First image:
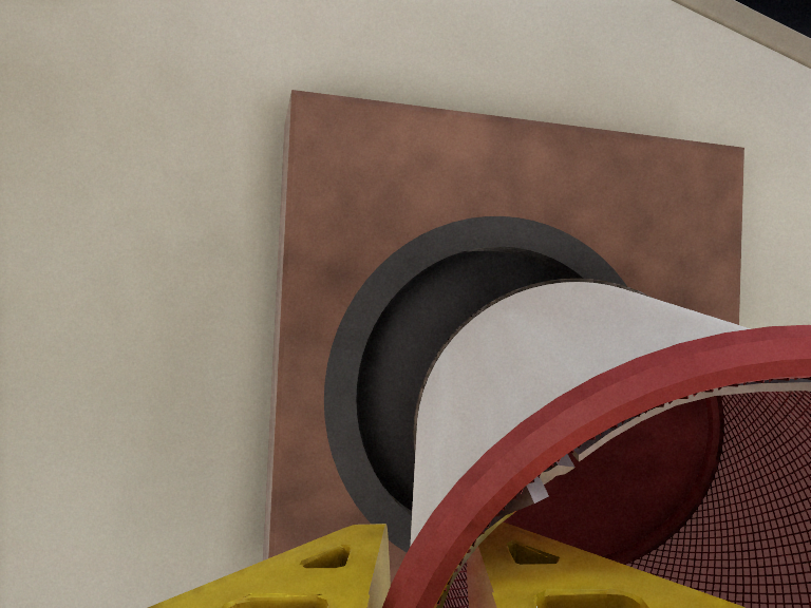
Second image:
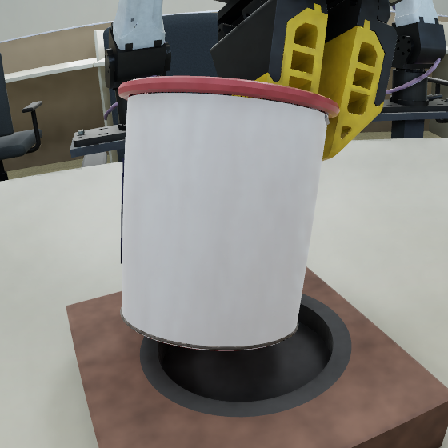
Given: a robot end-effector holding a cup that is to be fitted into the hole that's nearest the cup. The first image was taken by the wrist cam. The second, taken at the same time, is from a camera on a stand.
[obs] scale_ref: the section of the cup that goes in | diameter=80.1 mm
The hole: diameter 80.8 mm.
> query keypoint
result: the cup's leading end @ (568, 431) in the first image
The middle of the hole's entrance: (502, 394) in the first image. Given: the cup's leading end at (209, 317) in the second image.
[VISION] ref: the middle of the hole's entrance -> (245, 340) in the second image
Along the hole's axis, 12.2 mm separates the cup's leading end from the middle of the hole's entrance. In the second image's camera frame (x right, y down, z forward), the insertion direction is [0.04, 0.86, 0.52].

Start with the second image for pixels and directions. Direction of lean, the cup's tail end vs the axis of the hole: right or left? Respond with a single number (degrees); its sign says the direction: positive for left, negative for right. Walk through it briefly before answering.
Leading end at (209, 317)
50 mm back along its center line: (218, 206)
If it were straight, that would be at (198, 214)
The difference has a component of 19.9 px right
At about 2.42 px/mm, that's 19.9 / 2.42 = 8.2 mm
Its tail end leans asin(8.2 / 50) = 9° that way, so its leading end points left
Final answer: -9
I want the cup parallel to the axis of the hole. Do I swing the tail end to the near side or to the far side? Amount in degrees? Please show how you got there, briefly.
If it were straight, the cup would be seen about 56° from end-on
It's seen about 71° from end-on
Its tail end leans 71 - 56 = 15° to the far side, so its leading end points to the near side
Final answer: 15 degrees to the near side
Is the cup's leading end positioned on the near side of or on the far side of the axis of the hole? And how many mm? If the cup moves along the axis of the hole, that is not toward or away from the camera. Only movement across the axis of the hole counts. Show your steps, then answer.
The second image: leading end at (209, 317), hole at (245, 340)
The first image: leading end at (568, 431), hole at (502, 394)
Let g be the gap along the axis, d the offset away from the second image's camera, and s the offset to the right in the second image
s ≈ -15.2 mm
In the second image it looks 11.2 mm out along the axis: 0.8 g + 0.6 d + 0.03 s = 11.2
In the first image it looks 4.1 mm across the axis (down is positive): 1.0 d - 0.07 s = 4.1
Solving: g = 12.3 mm, d = 3.0 mm
Final answer: 3.0 mm to the far side
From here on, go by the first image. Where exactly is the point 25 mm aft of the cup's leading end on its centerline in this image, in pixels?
(595, 470)
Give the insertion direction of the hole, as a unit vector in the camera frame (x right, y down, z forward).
[-0.24, 0.02, 0.97]
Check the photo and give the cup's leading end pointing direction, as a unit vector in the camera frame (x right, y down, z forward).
[0.01, -0.16, 0.99]
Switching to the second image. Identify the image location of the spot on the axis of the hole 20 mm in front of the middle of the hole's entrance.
(242, 303)
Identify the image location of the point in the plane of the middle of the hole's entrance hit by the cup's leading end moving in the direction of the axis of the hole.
(211, 339)
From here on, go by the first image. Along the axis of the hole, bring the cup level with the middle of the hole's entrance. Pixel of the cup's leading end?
(546, 423)
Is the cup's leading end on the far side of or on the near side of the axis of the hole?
Far side
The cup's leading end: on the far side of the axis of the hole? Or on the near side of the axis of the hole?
Far side
